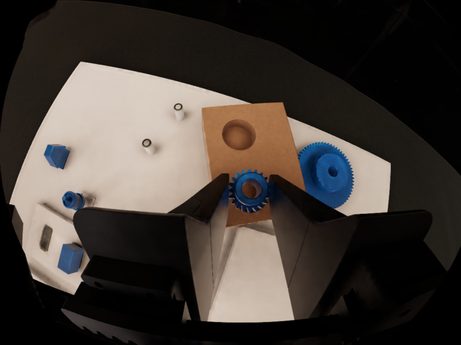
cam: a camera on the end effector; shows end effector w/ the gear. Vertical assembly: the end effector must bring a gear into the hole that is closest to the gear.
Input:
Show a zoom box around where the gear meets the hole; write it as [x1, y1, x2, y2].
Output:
[200, 140, 300, 240]
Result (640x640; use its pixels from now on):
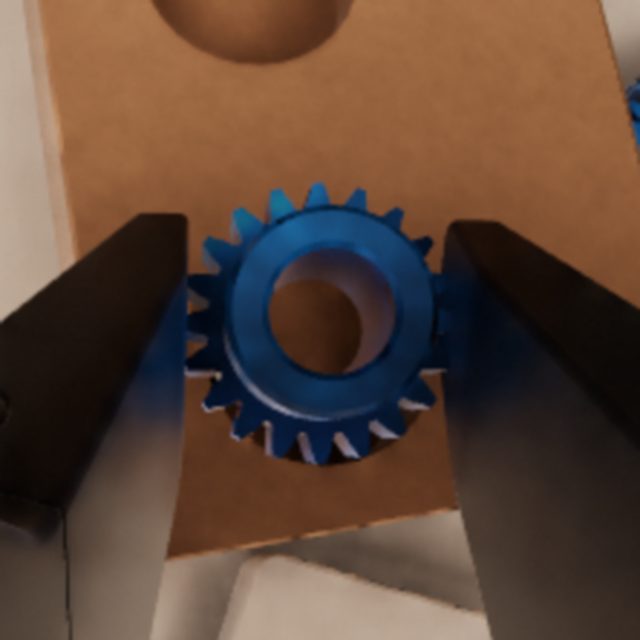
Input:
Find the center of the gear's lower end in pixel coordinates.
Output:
(309, 331)
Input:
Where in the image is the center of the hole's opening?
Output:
(323, 346)
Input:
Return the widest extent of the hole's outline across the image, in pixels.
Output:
237 px
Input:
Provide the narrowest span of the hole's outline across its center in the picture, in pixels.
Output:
228 px
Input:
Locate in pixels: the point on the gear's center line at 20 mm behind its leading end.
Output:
(331, 310)
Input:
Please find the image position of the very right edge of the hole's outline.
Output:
(438, 347)
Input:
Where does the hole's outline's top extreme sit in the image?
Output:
(321, 230)
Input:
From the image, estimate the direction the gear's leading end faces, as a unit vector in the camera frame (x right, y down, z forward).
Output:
[0.00, 0.16, 0.99]
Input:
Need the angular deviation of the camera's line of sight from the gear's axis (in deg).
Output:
6.3 degrees
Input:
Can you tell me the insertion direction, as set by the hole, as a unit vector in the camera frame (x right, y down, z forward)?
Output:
[-0.11, 0.25, 0.96]
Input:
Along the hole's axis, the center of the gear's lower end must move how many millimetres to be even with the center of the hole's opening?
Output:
Can't tell exactly from nearly end-on: about 16 to 31 mm. A look from the side would help.
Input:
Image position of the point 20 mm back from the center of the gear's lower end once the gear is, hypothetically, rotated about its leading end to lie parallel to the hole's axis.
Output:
(361, 284)
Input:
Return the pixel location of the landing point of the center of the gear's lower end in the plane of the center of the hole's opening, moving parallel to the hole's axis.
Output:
(265, 371)
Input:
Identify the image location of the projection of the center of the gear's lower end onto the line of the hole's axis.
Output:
(378, 302)
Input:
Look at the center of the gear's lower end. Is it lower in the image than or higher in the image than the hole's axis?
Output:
lower
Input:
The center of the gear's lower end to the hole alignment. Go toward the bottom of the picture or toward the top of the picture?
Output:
up
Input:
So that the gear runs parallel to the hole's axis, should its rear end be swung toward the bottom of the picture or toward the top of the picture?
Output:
up
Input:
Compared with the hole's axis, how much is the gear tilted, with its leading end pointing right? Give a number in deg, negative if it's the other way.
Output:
6.2
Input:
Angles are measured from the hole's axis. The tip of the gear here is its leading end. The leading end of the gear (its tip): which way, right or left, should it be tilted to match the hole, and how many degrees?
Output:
Left, 6.2°
